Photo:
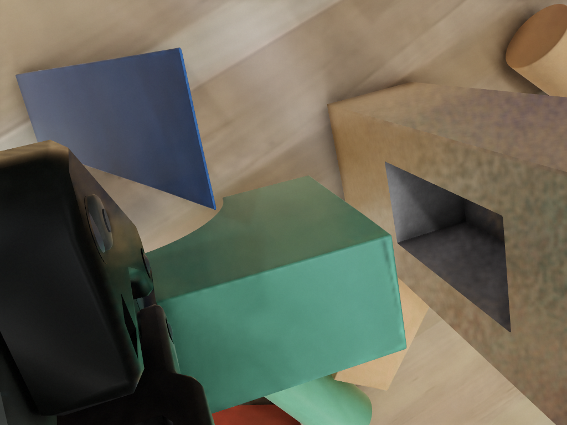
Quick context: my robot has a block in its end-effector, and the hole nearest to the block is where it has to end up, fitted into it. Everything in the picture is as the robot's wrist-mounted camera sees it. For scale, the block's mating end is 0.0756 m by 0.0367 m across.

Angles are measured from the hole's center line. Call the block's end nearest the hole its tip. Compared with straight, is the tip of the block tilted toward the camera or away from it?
The tip is tilted 1.8° away from the camera.

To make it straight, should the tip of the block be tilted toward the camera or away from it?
The tip should be tilted 1.8° toward the camera.

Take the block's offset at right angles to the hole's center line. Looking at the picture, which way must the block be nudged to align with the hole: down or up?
Down

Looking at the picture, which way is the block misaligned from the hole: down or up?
Up

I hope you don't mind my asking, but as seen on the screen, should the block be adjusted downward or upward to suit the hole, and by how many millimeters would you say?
Downward, 4.5 mm

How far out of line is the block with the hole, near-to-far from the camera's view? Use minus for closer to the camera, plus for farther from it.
-4.5 mm
